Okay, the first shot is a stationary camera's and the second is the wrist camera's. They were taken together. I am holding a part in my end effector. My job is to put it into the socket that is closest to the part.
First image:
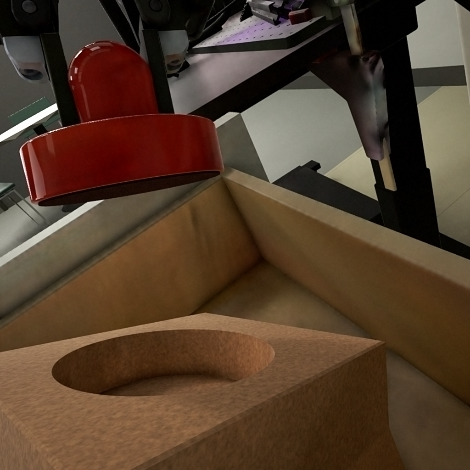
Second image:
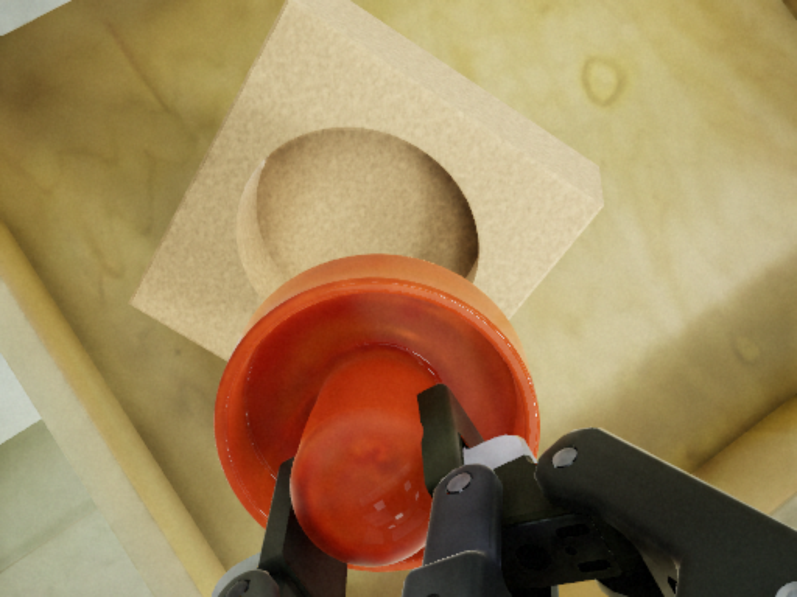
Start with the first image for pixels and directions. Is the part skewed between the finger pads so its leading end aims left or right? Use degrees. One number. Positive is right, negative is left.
0
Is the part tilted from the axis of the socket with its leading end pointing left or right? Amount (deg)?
right, 11 deg
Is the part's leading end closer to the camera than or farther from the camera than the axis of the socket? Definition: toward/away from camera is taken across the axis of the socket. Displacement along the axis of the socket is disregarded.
farther
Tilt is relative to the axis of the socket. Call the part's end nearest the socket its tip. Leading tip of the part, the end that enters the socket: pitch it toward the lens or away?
Toward the lens
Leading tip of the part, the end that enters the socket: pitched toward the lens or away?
Away
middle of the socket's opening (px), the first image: [169, 353]
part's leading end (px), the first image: [135, 190]
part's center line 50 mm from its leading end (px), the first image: [107, 64]
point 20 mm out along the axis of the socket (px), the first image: [168, 297]
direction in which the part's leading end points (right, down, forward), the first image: [0.19, 0.98, 0.11]
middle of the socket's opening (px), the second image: [355, 246]
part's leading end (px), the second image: [380, 397]
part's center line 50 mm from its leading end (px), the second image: [368, 506]
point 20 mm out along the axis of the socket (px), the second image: [341, 276]
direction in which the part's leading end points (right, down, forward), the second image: [0.02, -0.32, 0.95]
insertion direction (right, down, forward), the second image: [0.15, -0.48, 0.86]
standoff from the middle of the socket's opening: 62.0 mm
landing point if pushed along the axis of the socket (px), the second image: [414, 281]
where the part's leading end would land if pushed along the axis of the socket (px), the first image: [137, 343]
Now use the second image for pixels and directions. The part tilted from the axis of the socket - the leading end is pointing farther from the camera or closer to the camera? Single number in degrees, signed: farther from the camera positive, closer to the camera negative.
12
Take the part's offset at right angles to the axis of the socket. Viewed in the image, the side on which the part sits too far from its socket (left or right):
Right
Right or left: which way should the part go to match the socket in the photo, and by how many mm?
Left, 20.8 mm
